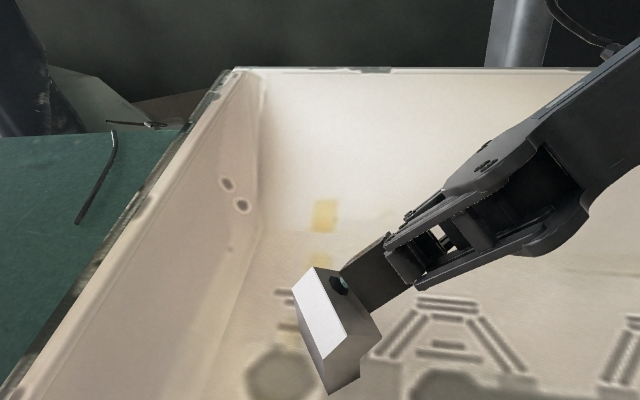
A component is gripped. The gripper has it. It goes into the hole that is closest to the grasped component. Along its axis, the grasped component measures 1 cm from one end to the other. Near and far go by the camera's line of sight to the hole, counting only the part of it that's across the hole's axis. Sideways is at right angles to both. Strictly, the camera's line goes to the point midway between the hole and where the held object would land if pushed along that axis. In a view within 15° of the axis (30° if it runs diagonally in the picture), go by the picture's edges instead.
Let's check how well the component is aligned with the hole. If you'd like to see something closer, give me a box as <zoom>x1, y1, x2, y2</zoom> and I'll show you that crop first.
<zoom>280, 240, 380, 340</zoom>
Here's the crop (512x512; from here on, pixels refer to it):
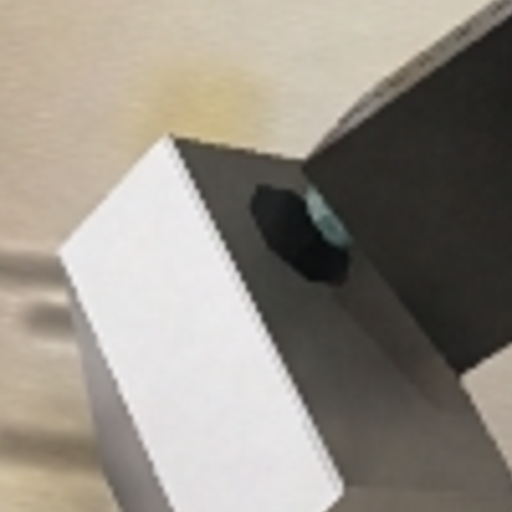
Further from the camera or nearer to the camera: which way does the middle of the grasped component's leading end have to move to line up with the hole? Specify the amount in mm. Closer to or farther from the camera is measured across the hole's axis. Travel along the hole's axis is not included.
Further, 0.3 mm
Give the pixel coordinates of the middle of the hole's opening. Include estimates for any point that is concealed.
(300, 234)
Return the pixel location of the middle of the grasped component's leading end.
(320, 220)
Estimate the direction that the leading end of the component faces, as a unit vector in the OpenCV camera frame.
[-0.80, 0.52, 0.30]
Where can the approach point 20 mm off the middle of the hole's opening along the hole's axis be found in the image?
(475, 54)
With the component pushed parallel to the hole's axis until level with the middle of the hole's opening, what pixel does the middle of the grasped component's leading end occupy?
(302, 239)
